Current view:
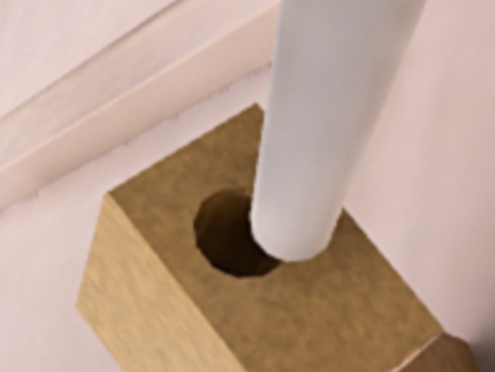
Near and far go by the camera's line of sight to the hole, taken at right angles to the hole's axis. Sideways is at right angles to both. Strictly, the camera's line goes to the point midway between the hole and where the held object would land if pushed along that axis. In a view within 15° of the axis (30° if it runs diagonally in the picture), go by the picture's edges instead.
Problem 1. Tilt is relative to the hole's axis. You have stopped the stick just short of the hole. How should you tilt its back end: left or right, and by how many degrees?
Right, 7.3°
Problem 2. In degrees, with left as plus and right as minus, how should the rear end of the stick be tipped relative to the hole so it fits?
-7.3°
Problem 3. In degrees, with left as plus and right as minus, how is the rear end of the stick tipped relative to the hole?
+7.3°
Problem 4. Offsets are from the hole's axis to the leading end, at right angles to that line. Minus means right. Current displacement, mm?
-4 mm
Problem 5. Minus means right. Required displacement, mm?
4 mm
